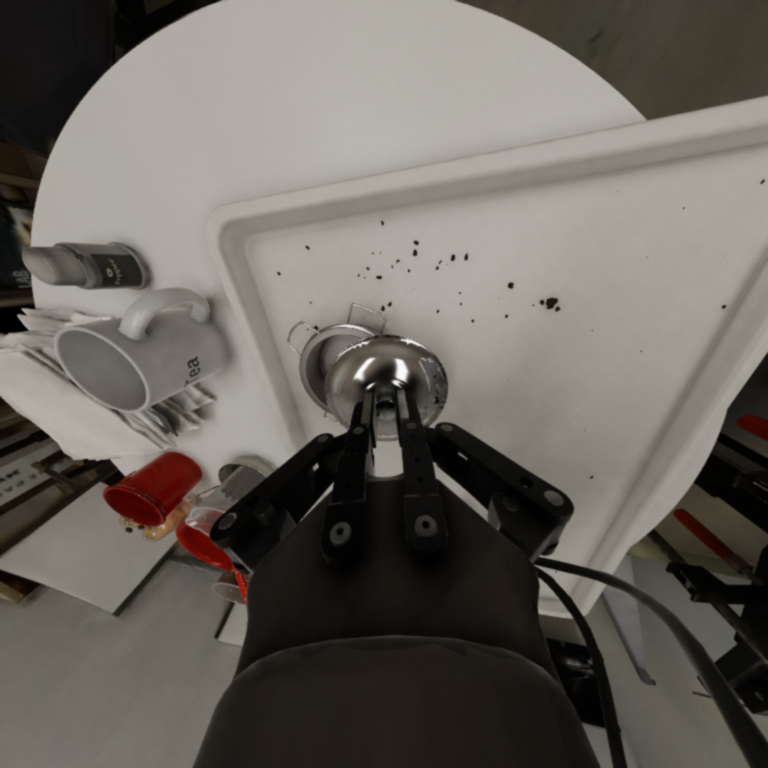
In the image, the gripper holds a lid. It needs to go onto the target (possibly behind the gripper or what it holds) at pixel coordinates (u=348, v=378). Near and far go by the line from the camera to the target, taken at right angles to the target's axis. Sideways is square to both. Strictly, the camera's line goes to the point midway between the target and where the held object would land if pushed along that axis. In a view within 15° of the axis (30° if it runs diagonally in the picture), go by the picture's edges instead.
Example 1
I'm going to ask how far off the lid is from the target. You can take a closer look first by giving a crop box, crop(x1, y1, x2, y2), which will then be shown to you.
crop(200, 180, 510, 490)
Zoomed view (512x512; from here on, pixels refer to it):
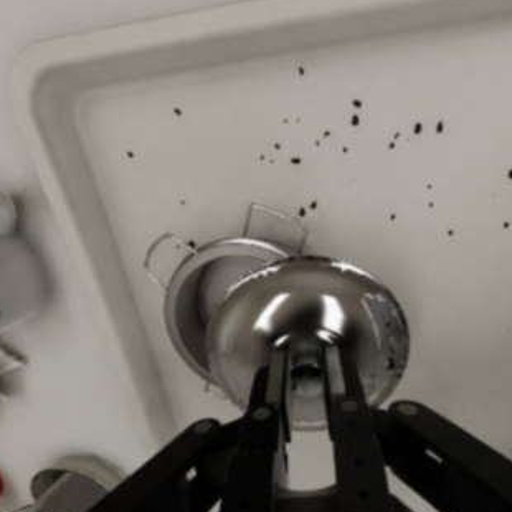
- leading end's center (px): (307, 354)
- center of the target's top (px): (244, 328)
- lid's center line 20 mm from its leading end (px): (307, 378)
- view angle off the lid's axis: 31°
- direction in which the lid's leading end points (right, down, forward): [0.00, -0.48, 0.88]
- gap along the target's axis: 34.3 mm
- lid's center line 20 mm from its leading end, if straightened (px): (301, 377)
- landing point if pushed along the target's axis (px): (315, 324)
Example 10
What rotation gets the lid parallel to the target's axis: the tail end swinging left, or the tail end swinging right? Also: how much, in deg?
left, 8°
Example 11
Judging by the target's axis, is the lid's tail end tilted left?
no
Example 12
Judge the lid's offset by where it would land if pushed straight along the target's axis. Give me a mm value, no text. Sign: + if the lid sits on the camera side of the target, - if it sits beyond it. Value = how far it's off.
21.6
